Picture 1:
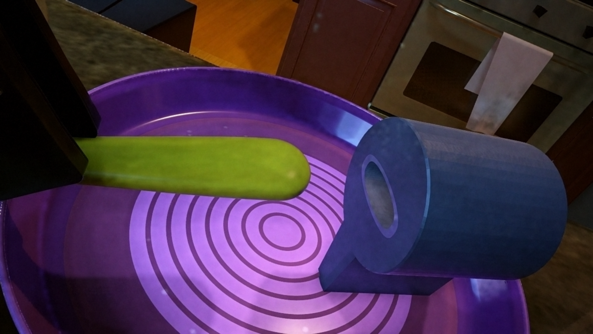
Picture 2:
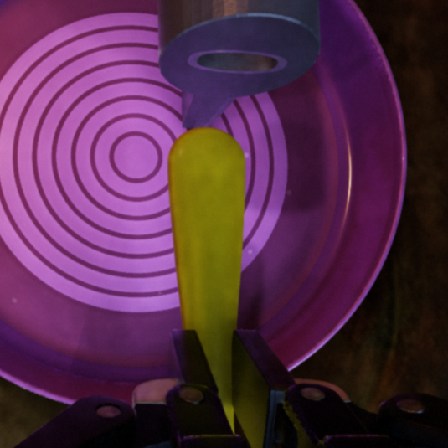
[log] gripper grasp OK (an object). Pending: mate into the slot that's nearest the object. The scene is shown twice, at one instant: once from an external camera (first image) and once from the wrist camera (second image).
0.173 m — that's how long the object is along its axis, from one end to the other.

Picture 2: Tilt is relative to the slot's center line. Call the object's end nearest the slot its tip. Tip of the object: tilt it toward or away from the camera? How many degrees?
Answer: Away, 6°
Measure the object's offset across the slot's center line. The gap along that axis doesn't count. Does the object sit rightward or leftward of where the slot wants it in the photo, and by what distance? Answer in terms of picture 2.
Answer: Leftward, 10 mm
